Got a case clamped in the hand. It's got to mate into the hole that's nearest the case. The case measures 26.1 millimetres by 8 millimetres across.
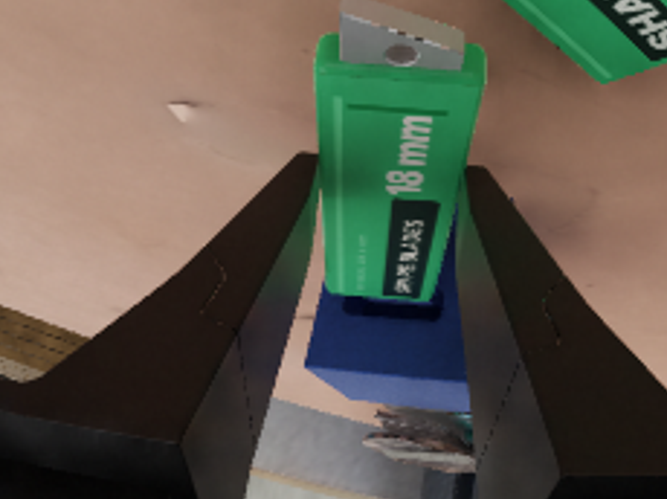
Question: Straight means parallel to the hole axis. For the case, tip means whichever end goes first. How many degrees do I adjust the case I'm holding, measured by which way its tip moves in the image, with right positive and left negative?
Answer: 20°

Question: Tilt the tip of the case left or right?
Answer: Right

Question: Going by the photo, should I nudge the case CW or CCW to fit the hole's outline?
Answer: Nudge it 7° CW.

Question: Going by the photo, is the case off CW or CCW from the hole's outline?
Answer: It's off 7° CCW.

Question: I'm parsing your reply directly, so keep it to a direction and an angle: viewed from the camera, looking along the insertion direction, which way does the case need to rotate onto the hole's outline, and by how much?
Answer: clockwise 7°
